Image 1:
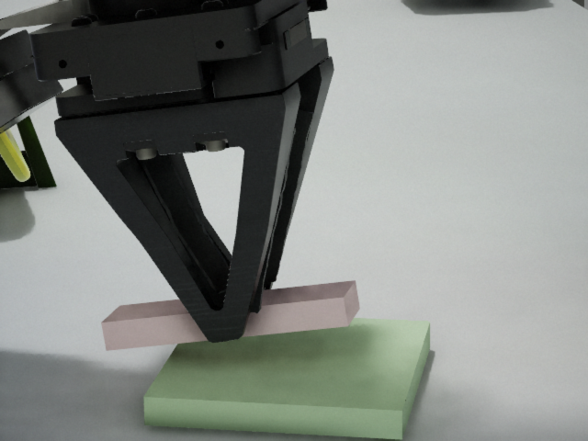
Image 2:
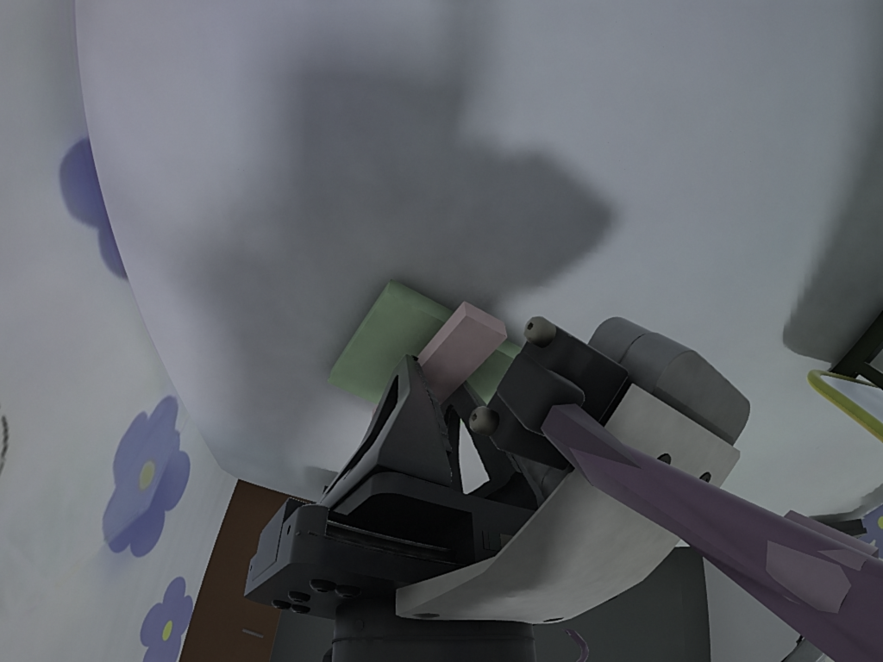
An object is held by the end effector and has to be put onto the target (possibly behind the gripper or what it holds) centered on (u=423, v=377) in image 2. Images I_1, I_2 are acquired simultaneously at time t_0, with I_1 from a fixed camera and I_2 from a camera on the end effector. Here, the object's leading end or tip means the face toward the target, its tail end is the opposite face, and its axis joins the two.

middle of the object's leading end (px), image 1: x=233, y=329
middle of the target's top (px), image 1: x=293, y=357
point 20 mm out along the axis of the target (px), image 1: x=292, y=295
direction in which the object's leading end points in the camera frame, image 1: [0.16, 0.97, 0.20]
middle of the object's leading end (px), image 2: x=431, y=371
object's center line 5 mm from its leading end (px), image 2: x=431, y=379
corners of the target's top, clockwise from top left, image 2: x=386, y=291, x=536, y=369, x=448, y=434, x=326, y=382
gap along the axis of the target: 0.95 cm
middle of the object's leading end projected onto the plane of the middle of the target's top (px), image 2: x=434, y=354
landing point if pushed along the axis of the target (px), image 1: x=233, y=358
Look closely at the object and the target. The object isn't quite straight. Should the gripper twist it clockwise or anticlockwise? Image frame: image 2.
anticlockwise
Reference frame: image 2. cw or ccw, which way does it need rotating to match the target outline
ccw
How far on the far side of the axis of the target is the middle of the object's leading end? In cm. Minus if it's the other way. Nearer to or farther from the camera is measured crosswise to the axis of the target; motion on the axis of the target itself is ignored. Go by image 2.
-1.80
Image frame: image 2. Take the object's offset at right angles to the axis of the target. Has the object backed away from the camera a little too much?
No
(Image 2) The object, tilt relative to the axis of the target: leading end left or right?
left
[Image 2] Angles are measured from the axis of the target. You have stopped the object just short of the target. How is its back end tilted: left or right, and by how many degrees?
Right, 7°
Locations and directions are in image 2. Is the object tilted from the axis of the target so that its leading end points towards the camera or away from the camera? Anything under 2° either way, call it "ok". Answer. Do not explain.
away
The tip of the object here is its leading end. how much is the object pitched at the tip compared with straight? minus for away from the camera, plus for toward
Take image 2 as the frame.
-7°
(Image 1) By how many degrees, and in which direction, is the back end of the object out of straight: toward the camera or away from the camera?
6°, away from the camera
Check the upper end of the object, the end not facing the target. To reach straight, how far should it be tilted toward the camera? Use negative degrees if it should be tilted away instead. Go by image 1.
6°
